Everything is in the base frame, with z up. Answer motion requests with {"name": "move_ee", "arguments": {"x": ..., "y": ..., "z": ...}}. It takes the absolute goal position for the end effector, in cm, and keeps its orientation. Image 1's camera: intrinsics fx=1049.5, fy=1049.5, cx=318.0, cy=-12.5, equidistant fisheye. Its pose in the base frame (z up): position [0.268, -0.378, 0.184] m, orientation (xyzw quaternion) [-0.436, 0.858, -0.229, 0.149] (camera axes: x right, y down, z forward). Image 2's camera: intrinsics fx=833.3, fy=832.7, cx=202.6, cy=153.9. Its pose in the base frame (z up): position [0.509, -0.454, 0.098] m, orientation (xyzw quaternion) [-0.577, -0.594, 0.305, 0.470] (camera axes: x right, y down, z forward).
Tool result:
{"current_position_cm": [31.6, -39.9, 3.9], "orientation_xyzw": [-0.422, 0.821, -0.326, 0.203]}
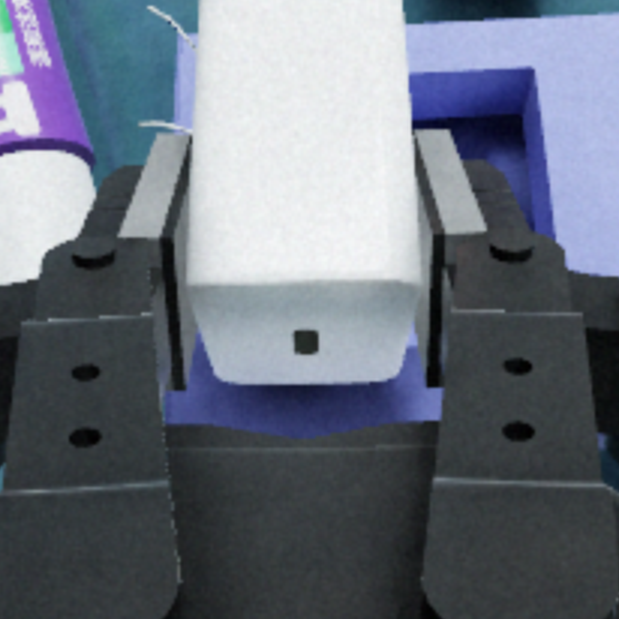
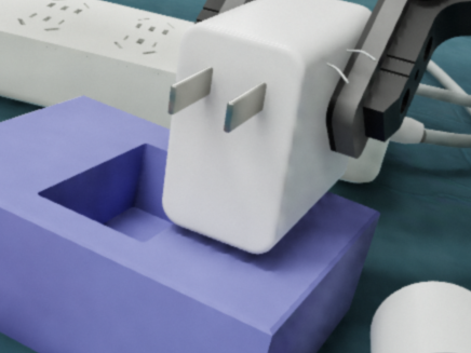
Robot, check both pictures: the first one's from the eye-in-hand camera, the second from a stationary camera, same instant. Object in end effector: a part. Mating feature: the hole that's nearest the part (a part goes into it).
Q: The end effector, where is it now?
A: [31.6, -39.9, 3.9]
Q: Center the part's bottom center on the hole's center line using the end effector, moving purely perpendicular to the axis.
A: {"name": "move_ee", "arguments": {"x": 30.7, "y": -42.7, "z": 3.9}}
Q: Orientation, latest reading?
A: [-0.422, 0.821, -0.326, 0.203]
